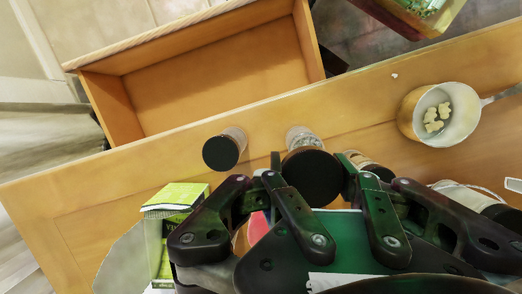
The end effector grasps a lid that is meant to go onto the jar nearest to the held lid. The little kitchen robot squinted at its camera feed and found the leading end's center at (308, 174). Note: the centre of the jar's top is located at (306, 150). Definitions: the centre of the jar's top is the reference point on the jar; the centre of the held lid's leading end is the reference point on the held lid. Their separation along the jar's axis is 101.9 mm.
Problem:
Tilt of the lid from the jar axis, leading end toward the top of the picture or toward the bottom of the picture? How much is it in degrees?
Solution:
1 deg up
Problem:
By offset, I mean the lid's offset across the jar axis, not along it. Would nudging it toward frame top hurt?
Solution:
Yes
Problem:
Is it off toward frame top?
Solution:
Yes
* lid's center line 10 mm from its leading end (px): (310, 179)
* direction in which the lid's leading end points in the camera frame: [0.04, -0.23, 0.97]
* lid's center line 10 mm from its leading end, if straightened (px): (310, 179)
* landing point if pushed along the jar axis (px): (294, 145)
